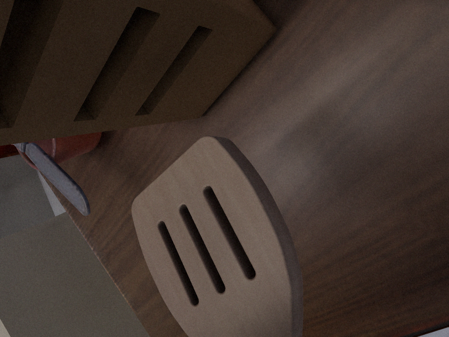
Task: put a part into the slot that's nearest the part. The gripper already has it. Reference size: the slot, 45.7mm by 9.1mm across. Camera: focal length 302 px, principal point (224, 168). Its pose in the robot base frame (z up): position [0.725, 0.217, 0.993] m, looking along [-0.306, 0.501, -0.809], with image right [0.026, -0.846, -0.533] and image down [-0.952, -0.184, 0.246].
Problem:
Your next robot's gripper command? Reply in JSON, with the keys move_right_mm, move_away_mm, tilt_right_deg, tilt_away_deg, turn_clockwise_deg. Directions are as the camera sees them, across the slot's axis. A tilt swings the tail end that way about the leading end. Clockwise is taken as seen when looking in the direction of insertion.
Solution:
{"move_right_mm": 2.8, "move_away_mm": 0.9, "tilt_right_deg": 9, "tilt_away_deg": 9, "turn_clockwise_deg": -3}
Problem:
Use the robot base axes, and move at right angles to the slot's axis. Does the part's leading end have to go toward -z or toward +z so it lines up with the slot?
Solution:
-z
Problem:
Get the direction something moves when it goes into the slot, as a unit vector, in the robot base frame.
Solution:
[0.69, 0.72, 0.00]
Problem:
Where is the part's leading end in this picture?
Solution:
(171, 170)
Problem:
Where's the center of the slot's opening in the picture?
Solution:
(113, 72)
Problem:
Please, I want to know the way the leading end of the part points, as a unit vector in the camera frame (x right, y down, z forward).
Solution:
[-0.46, -0.83, 0.31]
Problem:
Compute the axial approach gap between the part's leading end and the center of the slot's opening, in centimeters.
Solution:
3.7 cm
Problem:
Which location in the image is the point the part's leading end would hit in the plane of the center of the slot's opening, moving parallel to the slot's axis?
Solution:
(104, 75)
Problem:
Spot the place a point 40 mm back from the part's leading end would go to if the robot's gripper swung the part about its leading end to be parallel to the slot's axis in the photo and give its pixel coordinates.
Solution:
(256, 287)
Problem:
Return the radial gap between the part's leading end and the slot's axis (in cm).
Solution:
0.3 cm
